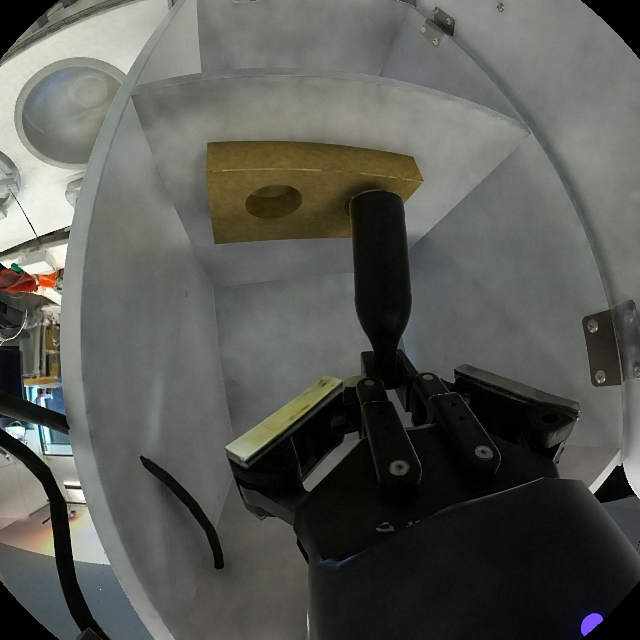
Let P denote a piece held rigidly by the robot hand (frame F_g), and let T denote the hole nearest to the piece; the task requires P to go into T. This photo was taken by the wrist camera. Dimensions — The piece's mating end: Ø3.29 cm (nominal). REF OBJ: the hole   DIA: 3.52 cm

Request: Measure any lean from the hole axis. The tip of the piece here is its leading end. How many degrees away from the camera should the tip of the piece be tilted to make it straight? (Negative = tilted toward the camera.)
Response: 8°
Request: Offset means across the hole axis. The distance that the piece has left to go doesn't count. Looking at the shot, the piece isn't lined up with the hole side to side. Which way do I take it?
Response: Left
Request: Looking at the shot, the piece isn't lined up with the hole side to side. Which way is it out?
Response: Right
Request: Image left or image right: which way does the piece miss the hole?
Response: Image right
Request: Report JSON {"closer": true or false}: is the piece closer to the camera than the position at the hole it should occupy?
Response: {"closer": true}
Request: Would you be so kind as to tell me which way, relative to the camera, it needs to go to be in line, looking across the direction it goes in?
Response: Away from the camera
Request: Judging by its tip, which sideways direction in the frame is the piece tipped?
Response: Right
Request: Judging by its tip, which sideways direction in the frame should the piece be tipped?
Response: Left
